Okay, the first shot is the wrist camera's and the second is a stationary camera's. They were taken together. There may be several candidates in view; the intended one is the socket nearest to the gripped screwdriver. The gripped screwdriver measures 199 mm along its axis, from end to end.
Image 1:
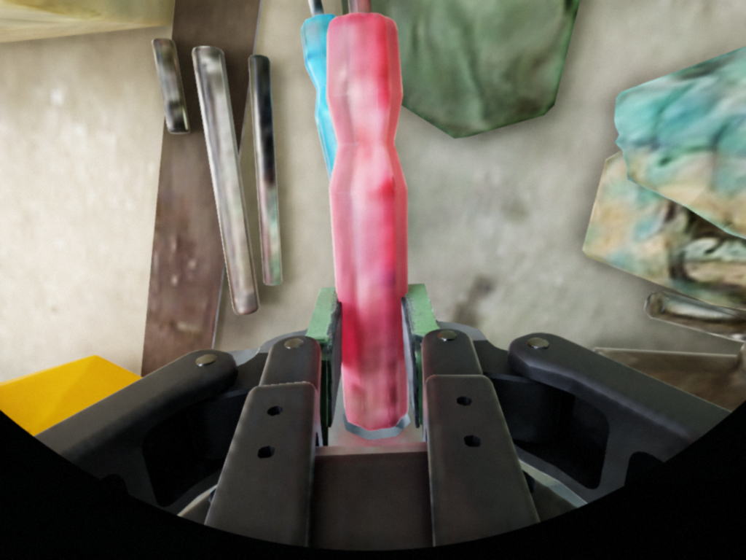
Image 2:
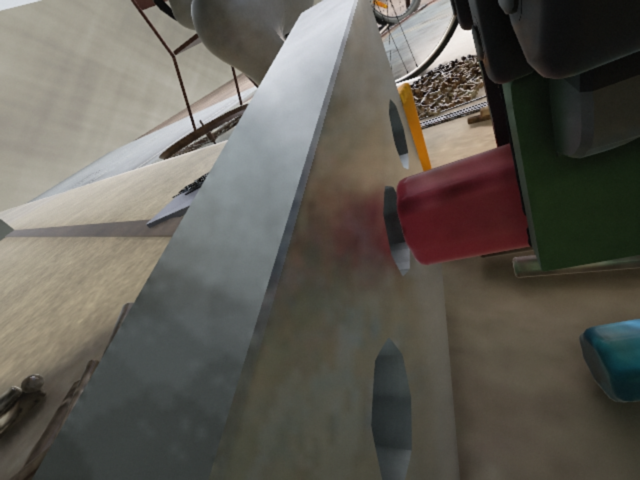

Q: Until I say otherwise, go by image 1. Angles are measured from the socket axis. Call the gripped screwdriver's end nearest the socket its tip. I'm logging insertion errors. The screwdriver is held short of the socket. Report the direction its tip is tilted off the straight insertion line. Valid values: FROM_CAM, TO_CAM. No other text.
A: FROM_CAM

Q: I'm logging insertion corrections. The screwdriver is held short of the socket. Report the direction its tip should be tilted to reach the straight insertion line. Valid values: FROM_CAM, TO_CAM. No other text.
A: TO_CAM

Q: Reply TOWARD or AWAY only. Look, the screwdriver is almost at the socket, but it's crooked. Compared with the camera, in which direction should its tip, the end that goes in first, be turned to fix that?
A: TOWARD

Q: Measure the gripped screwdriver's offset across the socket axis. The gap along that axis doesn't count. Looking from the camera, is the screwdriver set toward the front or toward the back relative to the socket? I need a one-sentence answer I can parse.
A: It is set toward the front.

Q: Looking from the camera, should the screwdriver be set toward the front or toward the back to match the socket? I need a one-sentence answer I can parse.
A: It should be set toward the back.

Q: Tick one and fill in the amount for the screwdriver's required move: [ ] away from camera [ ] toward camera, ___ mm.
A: Away from camera, 1.6 mm
